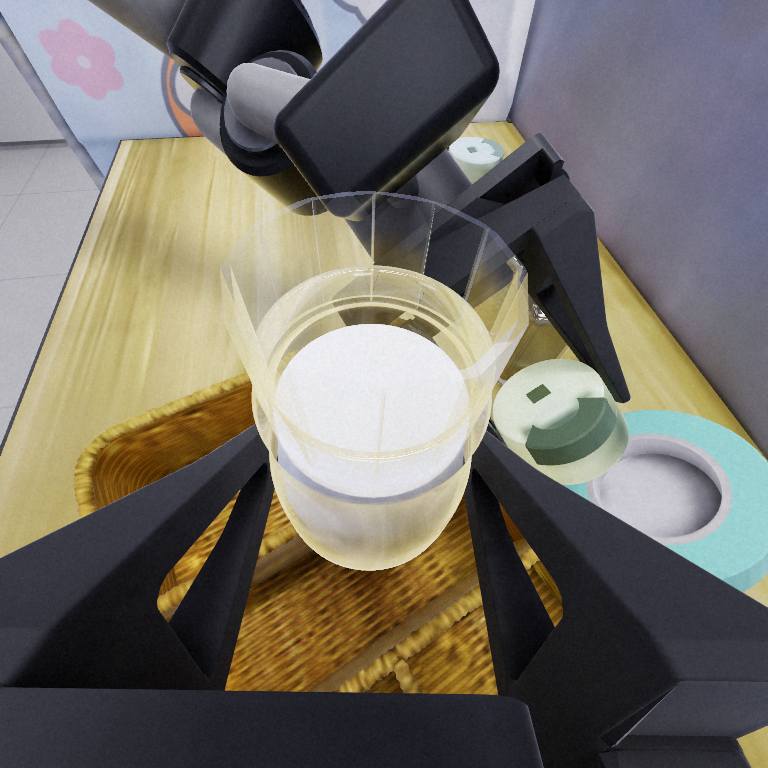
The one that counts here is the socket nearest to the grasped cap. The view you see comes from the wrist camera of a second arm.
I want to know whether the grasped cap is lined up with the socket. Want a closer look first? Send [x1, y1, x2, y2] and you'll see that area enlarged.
[388, 240, 768, 620]
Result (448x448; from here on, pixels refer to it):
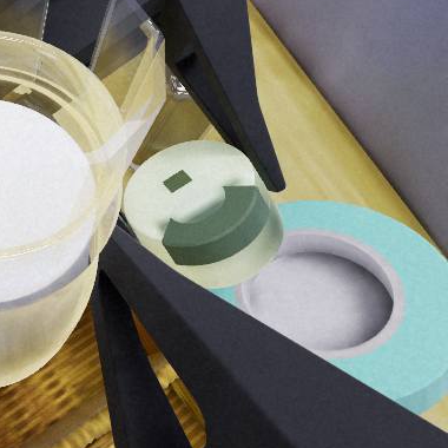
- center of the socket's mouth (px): (309, 287)
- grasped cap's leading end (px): (208, 230)
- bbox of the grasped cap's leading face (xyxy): [146, 180, 283, 289]
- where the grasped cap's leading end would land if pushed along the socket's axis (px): (244, 289)
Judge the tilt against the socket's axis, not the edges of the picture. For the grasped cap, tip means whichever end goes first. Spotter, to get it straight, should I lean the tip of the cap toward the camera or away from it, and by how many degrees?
Away from the camera, 4°
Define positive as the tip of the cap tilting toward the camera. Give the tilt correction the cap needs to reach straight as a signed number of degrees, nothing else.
-4
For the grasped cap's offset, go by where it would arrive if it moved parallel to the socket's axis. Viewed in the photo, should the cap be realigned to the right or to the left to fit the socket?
Right
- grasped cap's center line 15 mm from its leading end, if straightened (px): (196, 210)
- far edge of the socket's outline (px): (281, 237)
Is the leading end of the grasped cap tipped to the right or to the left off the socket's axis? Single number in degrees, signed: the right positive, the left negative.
0
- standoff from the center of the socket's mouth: 55.6 mm
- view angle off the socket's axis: 24°
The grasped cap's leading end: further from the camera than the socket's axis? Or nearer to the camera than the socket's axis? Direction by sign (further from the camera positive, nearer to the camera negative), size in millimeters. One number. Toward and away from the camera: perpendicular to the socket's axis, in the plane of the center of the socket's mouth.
6.7
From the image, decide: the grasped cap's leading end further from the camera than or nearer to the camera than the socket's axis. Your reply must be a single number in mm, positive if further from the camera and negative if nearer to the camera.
6.7
